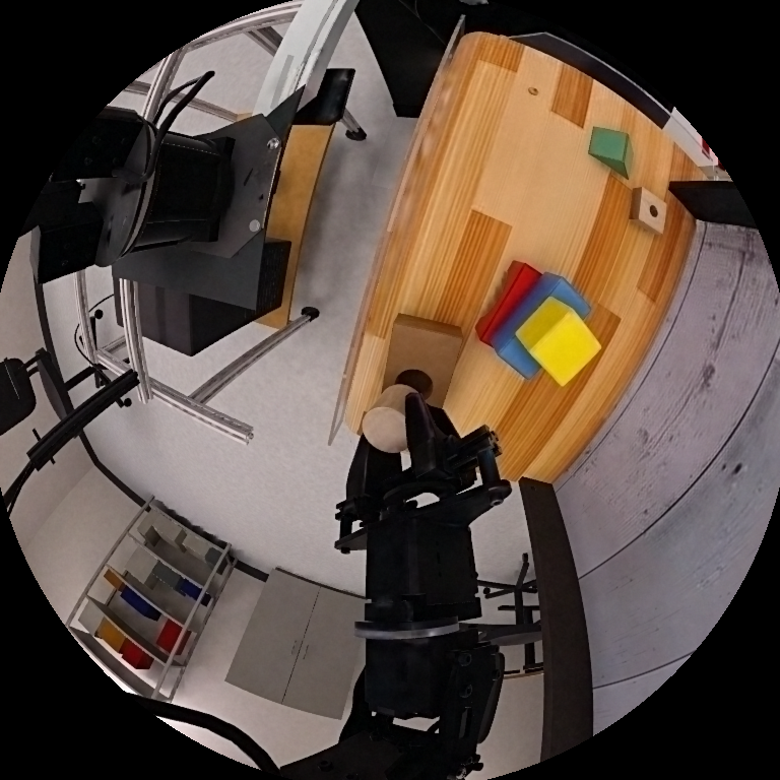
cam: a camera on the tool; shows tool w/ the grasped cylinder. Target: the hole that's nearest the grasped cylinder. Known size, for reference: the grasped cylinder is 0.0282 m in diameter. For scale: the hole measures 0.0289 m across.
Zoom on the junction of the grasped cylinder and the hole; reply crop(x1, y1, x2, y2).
crop(340, 330, 480, 470)
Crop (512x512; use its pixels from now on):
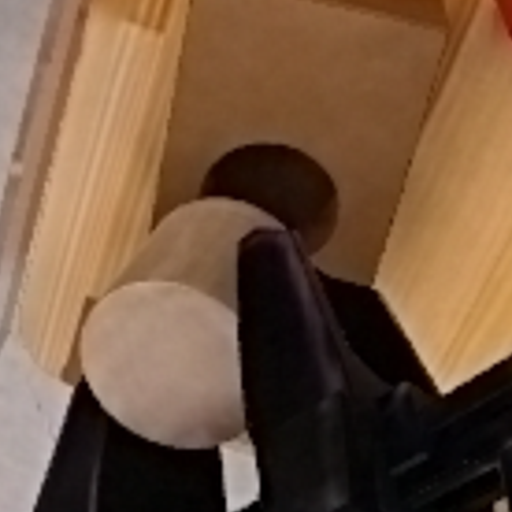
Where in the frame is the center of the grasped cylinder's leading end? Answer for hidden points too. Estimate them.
(227, 275)
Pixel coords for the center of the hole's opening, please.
(268, 207)
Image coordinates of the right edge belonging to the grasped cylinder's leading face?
(308, 298)
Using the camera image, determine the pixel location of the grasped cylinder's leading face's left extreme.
(147, 252)
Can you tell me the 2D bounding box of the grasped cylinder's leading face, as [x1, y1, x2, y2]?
[147, 196, 310, 347]
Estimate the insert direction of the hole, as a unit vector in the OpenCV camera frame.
[0.16, -0.50, 0.85]
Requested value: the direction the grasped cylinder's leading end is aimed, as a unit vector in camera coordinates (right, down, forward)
[0.30, -0.40, 0.86]
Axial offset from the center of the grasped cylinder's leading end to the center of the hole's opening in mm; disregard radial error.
38.7 mm
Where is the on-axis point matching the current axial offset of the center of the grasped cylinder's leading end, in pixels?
(248, 317)
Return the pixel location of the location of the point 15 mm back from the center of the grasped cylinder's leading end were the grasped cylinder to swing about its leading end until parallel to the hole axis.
(215, 327)
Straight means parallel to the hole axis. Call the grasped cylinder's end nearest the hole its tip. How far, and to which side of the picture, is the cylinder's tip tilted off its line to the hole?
9° to the right
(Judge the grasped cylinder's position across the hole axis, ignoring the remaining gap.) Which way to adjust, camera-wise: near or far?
Far.
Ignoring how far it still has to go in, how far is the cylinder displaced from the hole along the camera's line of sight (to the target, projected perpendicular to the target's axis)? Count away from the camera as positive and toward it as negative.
-7.7 mm
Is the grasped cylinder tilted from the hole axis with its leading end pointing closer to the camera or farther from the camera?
Farther
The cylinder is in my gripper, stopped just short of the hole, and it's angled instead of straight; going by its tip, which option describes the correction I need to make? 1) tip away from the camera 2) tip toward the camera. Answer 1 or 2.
2
